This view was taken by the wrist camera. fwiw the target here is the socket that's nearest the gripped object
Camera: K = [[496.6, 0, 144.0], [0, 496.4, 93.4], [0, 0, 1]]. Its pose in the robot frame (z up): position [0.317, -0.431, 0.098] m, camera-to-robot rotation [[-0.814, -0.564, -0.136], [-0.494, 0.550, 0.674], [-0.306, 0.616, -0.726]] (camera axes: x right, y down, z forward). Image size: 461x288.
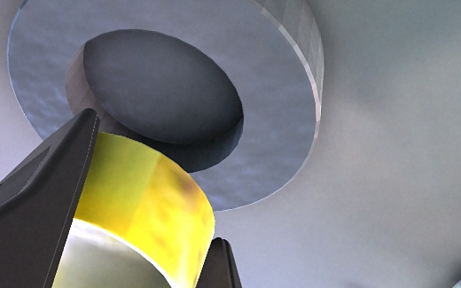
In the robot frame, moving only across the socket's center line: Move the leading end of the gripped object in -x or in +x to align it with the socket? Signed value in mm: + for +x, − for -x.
3
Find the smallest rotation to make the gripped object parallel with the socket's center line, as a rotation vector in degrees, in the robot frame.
[1, 0, 0]
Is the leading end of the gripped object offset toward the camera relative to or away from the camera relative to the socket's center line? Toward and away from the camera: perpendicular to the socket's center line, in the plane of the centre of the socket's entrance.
away
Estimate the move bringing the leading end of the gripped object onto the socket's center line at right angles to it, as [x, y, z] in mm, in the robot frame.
[3.4, -4.5, 0.0]
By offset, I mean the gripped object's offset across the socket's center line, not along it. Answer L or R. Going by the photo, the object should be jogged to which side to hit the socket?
L
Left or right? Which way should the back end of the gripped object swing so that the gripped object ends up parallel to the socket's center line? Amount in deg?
0°
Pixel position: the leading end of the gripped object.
(121, 198)
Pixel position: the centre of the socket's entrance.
(150, 109)
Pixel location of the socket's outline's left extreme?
(66, 70)
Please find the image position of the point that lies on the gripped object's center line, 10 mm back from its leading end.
(102, 240)
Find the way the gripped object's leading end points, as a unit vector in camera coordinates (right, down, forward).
[0.32, -0.63, 0.71]
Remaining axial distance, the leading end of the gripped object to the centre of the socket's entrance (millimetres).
22 mm
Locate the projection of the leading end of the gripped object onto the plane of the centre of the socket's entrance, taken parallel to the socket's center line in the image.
(152, 127)
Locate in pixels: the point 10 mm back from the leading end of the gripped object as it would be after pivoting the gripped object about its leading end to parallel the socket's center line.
(102, 240)
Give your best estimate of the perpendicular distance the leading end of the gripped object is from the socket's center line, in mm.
6
